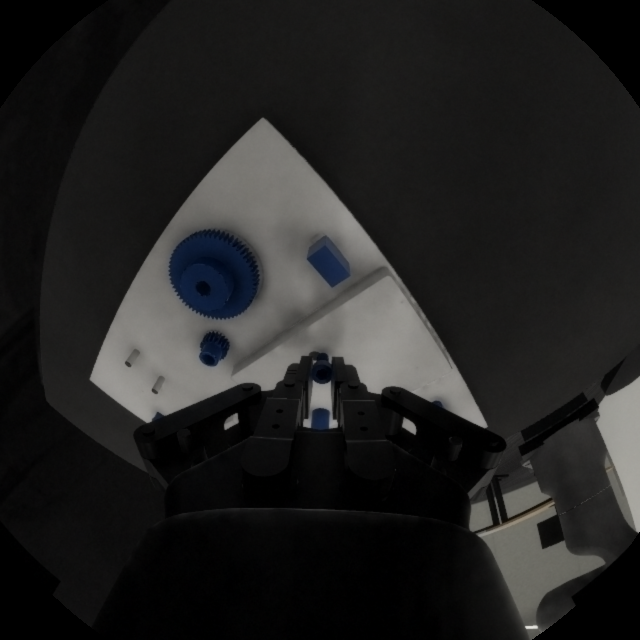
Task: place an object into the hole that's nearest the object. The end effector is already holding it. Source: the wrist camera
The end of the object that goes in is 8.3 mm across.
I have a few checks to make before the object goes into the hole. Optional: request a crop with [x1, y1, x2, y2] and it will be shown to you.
[280, 320, 380, 420]
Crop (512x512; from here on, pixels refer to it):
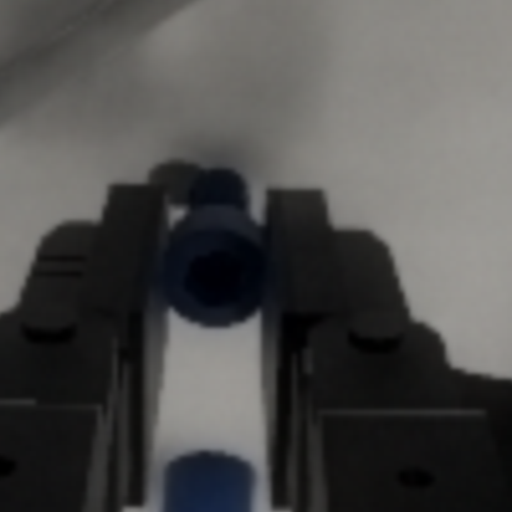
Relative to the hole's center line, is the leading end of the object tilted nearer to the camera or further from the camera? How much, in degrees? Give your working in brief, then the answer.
If it were straight, the object would be seen about 45° from end-on
It's seen about 21° from end-on
Its back end leans 45 - 21 = 24° nearer to the camera, so its leading end points further from the camera
Answer: 24° further
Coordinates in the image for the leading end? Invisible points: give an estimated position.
(218, 195)
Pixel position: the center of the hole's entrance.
(178, 185)
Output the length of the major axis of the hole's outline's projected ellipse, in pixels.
65
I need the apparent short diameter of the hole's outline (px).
46
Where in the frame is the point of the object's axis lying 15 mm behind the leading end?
(215, 237)
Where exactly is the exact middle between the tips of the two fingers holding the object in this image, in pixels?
(215, 286)
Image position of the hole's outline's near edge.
(179, 161)
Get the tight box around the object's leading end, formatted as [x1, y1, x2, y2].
[188, 166, 249, 223]
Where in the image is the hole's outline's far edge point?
(177, 208)
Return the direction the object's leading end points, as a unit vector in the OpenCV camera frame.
[0.03, -0.21, 0.98]
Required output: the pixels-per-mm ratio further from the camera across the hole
5.1
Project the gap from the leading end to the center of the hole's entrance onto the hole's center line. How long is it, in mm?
4.1 mm
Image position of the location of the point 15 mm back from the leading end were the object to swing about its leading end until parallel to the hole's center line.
(213, 277)
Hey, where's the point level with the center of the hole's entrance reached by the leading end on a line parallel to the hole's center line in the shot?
(219, 174)
